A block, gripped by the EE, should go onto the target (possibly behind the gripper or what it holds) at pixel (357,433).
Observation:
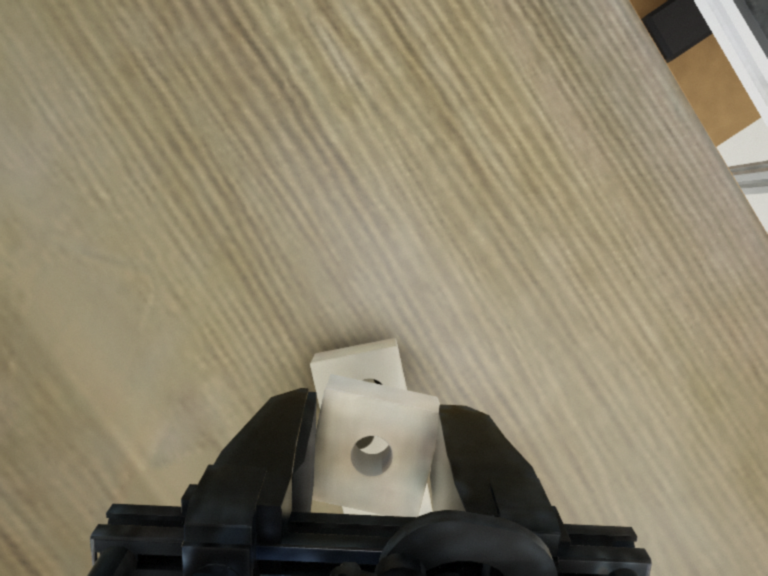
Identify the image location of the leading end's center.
[372, 435]

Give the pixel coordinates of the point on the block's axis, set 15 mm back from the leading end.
[372, 456]

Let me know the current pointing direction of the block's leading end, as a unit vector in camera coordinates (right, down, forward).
[-0.01, -0.10, 0.99]

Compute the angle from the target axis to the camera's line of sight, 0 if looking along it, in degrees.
20°

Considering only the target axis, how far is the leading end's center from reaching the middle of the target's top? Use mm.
1 mm

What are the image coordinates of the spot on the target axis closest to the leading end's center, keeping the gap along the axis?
[357, 435]

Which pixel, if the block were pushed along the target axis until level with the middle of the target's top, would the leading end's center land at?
[372, 434]

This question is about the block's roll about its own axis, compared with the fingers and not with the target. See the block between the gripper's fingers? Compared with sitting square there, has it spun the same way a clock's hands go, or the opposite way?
It has spun the same way as a clock's hands, by 10°.

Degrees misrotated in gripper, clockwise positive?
+10°

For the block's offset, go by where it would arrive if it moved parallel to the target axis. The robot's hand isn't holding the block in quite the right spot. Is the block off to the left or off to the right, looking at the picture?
It's off to the right.

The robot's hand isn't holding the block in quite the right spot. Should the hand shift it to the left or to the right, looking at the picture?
It should shift it to the left.

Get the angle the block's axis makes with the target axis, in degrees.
0°
